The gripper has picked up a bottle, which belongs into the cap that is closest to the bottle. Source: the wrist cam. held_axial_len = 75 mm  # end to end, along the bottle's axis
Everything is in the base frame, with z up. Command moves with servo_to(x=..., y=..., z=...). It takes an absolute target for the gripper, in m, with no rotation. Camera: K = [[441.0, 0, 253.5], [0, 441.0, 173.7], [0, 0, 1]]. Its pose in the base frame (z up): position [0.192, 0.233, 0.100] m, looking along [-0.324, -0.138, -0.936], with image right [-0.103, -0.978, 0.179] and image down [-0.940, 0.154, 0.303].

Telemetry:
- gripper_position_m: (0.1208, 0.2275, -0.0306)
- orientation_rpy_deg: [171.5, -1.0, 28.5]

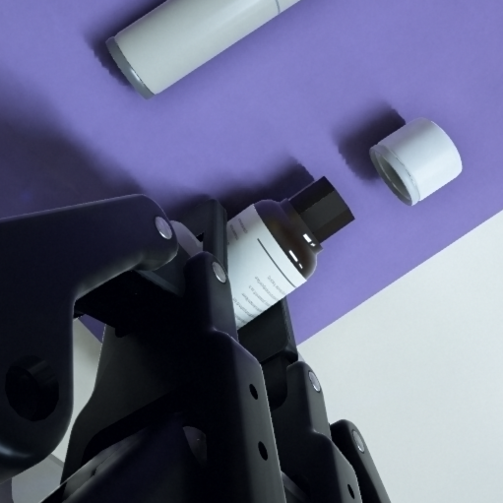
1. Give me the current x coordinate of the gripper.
0.1208 m

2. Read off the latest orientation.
[171.5, -1.0, 28.5]
